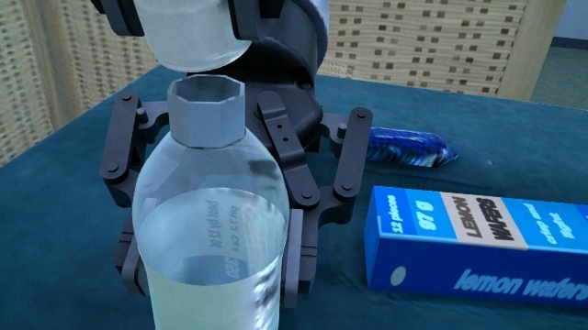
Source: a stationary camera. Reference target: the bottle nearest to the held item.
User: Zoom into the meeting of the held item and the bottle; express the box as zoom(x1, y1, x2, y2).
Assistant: zoom(120, 0, 290, 170)
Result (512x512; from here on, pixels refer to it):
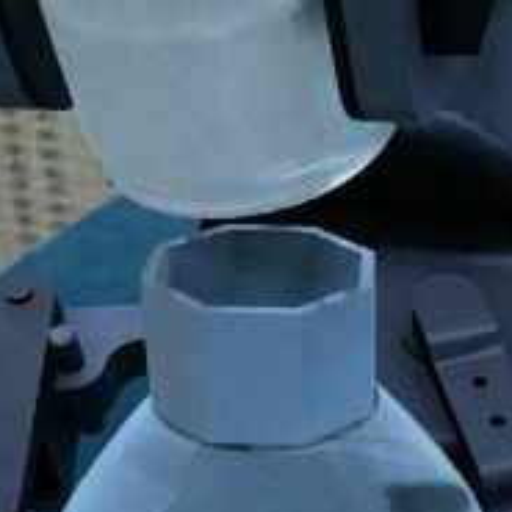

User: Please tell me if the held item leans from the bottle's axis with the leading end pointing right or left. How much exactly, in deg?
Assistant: Right, 11 degrees

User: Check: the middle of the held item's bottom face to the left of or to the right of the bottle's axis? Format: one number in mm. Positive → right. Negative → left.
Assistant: -0.1

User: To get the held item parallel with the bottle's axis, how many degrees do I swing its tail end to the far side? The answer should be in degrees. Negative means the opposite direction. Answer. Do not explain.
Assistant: 15

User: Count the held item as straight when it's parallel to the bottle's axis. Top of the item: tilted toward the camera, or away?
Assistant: Toward

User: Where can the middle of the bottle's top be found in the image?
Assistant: (261,265)

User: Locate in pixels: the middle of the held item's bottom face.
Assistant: (252,128)

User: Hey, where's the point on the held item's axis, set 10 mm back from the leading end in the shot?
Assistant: (225,36)

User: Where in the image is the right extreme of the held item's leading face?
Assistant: (399,102)

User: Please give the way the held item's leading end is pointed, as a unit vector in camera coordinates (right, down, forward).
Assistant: [0.09, 0.65, 0.75]

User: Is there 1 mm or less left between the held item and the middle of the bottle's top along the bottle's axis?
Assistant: No

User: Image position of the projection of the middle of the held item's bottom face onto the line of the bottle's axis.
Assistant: (253,127)

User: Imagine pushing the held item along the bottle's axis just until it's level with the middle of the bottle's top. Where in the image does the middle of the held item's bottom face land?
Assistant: (260,266)

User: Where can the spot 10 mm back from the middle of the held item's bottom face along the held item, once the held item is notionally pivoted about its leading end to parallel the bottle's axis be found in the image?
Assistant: (246,25)
